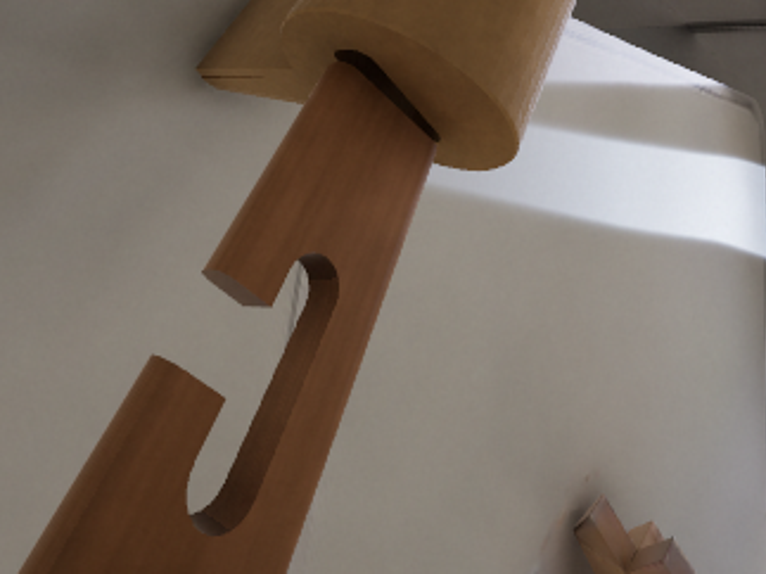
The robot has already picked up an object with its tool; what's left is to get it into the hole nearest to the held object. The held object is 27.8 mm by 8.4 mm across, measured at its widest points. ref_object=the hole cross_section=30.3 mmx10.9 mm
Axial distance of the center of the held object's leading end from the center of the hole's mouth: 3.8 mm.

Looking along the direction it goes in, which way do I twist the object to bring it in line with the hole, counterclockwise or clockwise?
Twist it 14° clockwise.
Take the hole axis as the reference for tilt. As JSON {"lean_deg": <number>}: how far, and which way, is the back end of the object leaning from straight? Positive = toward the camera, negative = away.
{"lean_deg": 13}
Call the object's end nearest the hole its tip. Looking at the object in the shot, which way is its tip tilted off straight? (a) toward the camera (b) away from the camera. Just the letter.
b
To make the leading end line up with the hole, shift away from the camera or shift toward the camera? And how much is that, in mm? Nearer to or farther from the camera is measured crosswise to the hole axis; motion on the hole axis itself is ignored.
2 mm away
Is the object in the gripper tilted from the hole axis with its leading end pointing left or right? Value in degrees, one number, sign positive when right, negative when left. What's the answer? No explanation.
-3
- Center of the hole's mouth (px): (388, 98)
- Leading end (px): (381, 110)
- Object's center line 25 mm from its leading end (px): (326, 226)
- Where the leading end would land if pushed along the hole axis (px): (390, 95)
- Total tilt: 13°
